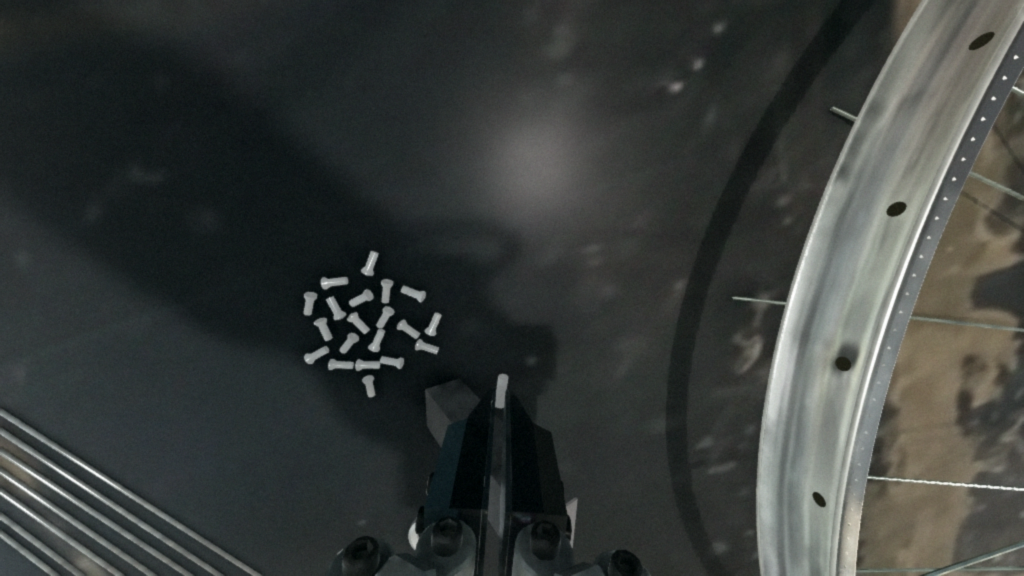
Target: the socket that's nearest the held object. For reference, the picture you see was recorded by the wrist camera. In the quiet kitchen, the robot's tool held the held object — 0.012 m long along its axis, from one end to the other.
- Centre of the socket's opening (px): (504, 457)
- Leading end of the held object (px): (499, 404)
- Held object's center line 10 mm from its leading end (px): (502, 382)
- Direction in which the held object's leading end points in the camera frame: [-0.13, 0.94, 0.32]
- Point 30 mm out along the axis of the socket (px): (505, 391)
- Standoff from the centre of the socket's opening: 26 mm
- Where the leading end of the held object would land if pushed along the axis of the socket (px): (498, 461)
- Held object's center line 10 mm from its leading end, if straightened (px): (499, 381)
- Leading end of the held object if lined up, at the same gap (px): (505, 401)
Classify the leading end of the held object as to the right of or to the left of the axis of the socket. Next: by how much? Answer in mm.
Left, 2 mm
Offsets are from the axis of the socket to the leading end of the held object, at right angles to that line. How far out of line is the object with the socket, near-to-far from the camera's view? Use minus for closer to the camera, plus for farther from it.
-2 mm
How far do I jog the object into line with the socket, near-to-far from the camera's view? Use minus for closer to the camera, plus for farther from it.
+2 mm
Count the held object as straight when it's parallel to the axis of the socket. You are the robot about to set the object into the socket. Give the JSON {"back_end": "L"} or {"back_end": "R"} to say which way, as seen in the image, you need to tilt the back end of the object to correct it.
{"back_end": "L"}
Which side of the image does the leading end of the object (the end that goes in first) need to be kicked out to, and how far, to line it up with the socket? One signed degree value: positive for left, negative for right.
-5.7°
